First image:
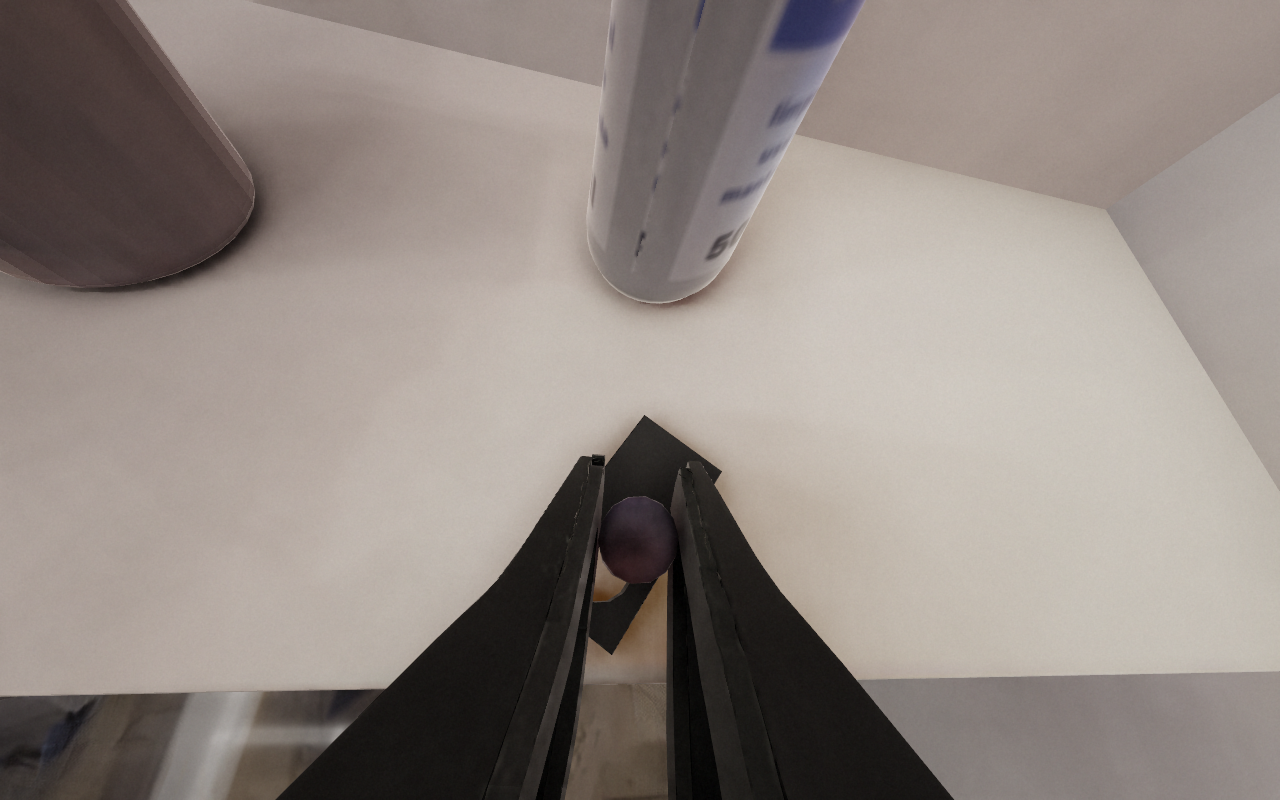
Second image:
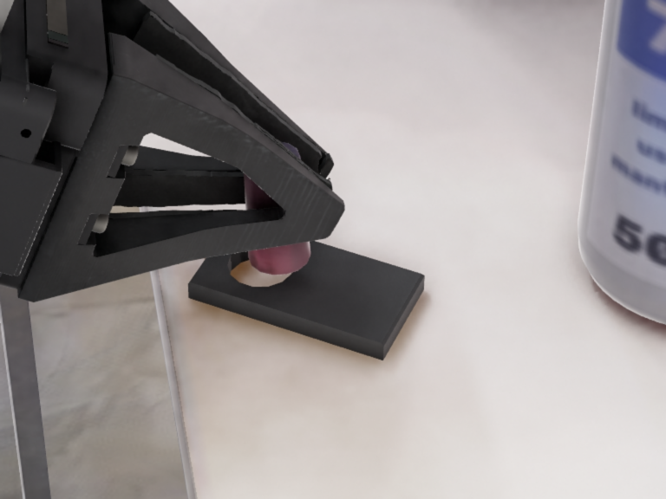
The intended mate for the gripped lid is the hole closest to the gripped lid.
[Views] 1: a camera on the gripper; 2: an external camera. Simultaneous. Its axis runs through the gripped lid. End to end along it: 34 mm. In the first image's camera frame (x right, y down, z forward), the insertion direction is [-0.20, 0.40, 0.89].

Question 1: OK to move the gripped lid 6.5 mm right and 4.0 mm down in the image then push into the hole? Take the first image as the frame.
Not yet. That move goes the wrong way. Swing the gripped lid's tail end 8° right and 2° up in the image, pivoting on its leading end. Move the gripped lid 6.5 mm left and 4.0 mm down in the image. Then slide it straight in.
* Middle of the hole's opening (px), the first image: (601, 563)
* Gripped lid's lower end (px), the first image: (631, 545)
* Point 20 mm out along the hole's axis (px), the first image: (612, 560)
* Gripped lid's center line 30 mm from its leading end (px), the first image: (637, 539)
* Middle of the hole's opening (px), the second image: (261, 264)
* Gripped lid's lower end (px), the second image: (279, 259)
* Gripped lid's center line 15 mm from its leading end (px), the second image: (276, 213)
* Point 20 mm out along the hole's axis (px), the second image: (260, 210)
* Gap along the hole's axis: 7.4 mm
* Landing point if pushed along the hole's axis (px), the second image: (279, 278)
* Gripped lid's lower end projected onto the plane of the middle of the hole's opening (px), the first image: (626, 547)
